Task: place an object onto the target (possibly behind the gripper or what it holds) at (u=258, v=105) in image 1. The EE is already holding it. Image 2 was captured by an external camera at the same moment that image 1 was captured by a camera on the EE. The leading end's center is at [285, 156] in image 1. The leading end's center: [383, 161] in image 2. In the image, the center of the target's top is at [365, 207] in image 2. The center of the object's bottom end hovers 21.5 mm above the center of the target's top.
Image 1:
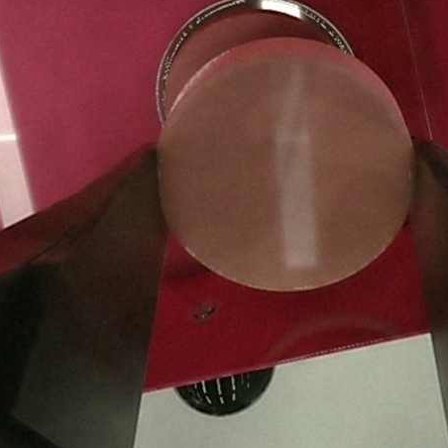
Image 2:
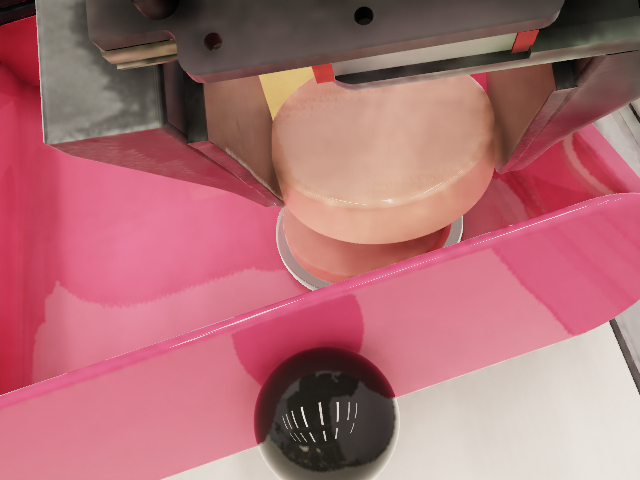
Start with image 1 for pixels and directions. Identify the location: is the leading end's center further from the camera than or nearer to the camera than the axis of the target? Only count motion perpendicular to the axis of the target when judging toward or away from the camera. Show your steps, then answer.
Image 1: leading end at [285, 156], target at [258, 105]
Image 2: leading end at [383, 161], target at [365, 207]
Let g be the gap along the axis, d the offset away from image 1's camera, and s the offset to the right in image 1
s ≈ 7.5 mm
In image 1 it looks 10.6 mm out along the axis: 0.33 g + 0.94 d - 0.06 s = 10.6
In image 2 it looks 10.9 mm out along the axis: 0.68 g - 0.72 d - 0.11 s = 10.9
Solving: g = 21.6 mm, d = 4.2 mm
So: Further

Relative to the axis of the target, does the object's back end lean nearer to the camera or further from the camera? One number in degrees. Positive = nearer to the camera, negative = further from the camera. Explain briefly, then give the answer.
Leading end at [285, 156]
10 mm back along its center line: [284, 175]
If it were straight, that would be at [285, 175]
The difference has a component of 0.1 px further from the camera
At about 4.24 px/mm, that's 0.1 / 4.24 = 0.0 mm
Its back end leans asin(0.0 / 10) = 0° that way
So: 0
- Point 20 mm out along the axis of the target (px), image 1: [254, 134]
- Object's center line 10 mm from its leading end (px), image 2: [379, 131]
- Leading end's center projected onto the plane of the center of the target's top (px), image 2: [391, 216]
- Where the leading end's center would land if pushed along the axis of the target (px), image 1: [285, 123]
